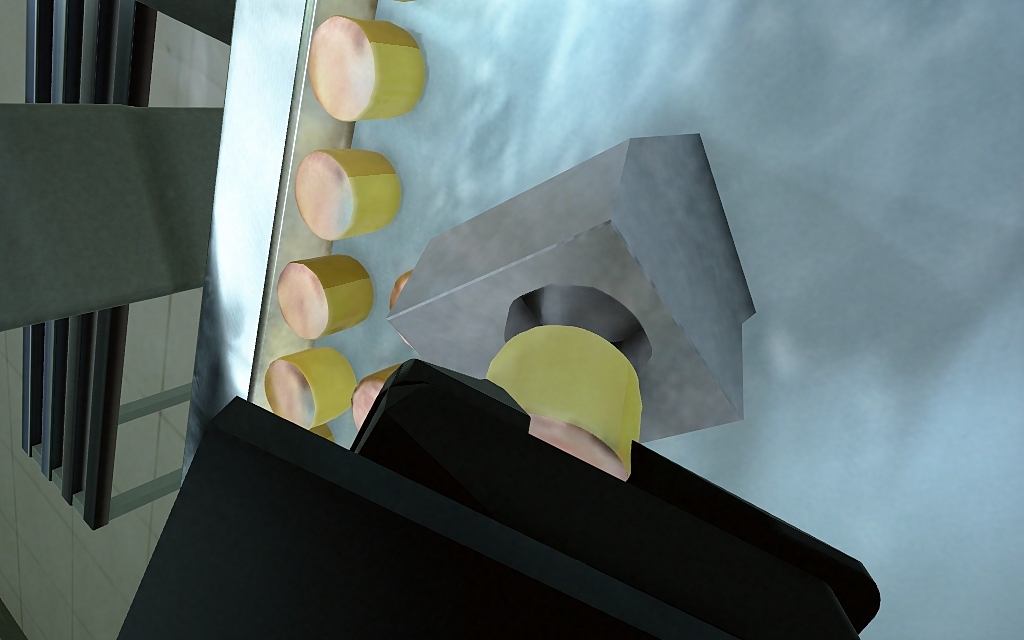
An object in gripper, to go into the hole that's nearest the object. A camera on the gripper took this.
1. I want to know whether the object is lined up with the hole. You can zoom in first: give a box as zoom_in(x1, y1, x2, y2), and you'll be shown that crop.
zoom_in(450, 220, 690, 460)
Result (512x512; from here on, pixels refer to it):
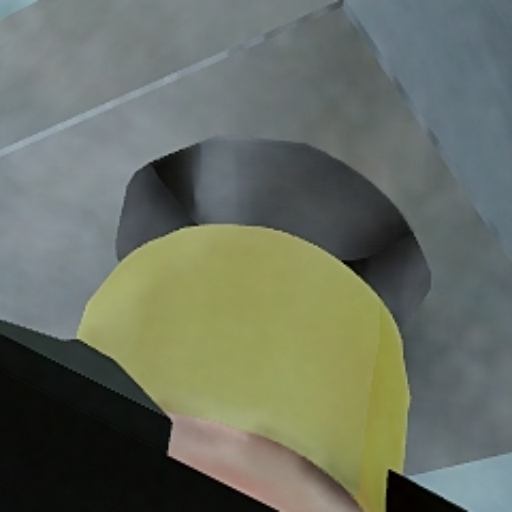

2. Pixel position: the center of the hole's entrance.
x=269, y=256

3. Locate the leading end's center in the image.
x=253, y=319

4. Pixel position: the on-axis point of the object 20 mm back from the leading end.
x=221, y=445

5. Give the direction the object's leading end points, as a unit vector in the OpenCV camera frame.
[0.24, -0.65, 0.73]

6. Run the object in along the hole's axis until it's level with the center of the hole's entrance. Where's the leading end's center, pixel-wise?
x=267, y=258

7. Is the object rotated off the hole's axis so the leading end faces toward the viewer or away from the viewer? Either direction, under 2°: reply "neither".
neither

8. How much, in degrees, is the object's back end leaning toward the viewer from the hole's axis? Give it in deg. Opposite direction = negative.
0.5
